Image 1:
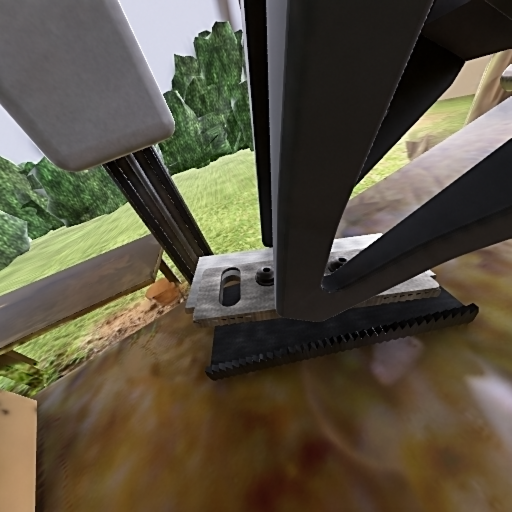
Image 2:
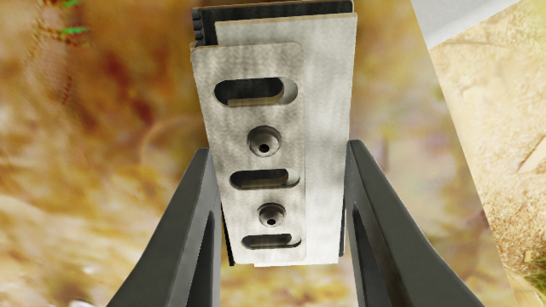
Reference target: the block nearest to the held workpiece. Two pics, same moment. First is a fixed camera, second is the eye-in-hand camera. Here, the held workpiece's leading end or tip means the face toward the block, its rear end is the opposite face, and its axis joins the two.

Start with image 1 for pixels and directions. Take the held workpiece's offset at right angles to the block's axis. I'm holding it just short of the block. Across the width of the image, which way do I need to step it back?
To the right.

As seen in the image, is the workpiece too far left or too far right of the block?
Too far left

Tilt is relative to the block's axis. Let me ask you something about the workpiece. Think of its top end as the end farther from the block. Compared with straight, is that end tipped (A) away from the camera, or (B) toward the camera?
A

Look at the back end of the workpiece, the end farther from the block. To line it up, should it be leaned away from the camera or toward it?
Toward it

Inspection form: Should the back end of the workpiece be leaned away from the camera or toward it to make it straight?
The back end should be leaned 2° toward the camera.

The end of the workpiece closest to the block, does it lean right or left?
It leans left.

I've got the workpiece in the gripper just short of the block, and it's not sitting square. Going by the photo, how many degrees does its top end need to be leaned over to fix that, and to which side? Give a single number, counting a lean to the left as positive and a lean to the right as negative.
11°
